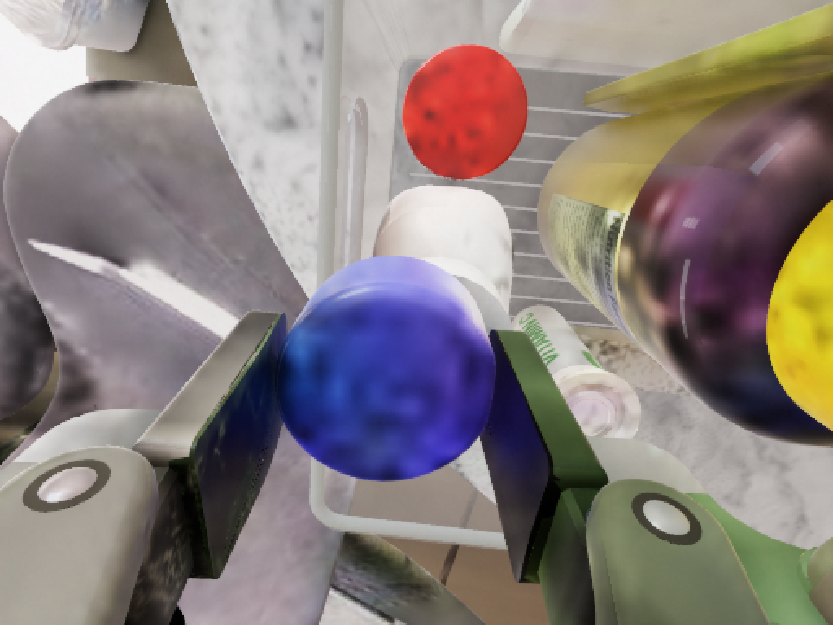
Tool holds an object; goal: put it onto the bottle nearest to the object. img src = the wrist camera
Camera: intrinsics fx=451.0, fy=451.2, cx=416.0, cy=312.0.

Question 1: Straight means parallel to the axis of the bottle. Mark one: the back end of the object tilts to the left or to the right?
right
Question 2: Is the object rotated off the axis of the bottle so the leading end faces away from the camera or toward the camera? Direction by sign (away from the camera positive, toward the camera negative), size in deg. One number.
-5
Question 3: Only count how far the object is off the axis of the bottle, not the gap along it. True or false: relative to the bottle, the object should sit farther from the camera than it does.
True
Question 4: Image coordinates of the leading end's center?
(391, 349)
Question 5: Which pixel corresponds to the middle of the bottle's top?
(434, 354)
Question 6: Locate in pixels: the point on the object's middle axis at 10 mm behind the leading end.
(388, 375)
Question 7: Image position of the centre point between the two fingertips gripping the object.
(389, 363)
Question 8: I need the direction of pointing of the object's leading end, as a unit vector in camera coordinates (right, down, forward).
[-0.01, -0.41, 0.91]
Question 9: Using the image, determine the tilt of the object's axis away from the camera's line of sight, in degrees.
29
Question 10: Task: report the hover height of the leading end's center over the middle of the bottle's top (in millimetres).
5.2
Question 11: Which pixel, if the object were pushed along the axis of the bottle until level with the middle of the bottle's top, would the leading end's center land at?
(393, 339)
